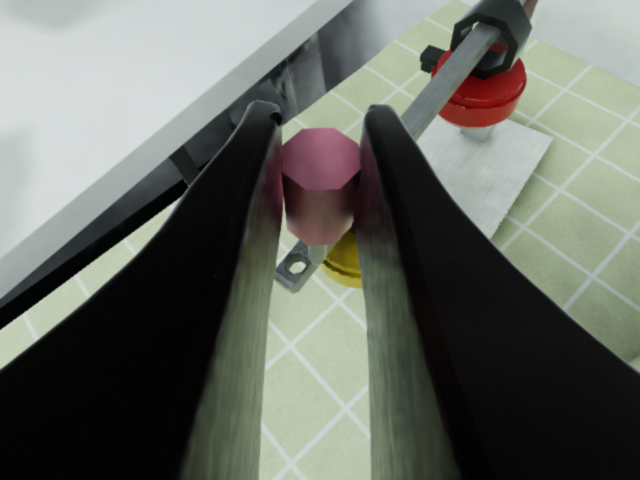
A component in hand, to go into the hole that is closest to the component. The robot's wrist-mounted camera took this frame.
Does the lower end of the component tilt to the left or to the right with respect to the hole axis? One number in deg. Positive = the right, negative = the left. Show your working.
Lower end at (316, 262)
30 mm back along its center line: (318, 208)
If it were straight, that would be at (301, 210)
The difference has a component of 17.3 px to the right
At about 4.38 px/mm, that's 17.3 / 4.38 = 3.9 mm
Its tail end leans asin(3.9 / 30) = 7° that way, so its lower end points to the left
So: -7
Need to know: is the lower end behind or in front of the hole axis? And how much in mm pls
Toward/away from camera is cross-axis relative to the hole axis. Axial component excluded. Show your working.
Lower end at (316, 262), hole at (295, 263)
Gap along the axis ≈ 10.5 mm
Pushed straight in, it lands at (320, 276)
Its miss has a component of 20.6 px toward the viewer
Scale that way ≈ 2.84 px/mm
Offset = 20.6 / 2.84 = 7.3 mm
So: 7.3 mm in front
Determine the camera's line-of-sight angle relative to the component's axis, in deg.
24
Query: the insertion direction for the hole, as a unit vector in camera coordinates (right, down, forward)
[0.11, 0.45, 0.89]
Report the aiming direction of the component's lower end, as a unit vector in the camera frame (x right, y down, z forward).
[-0.02, 0.47, 0.88]
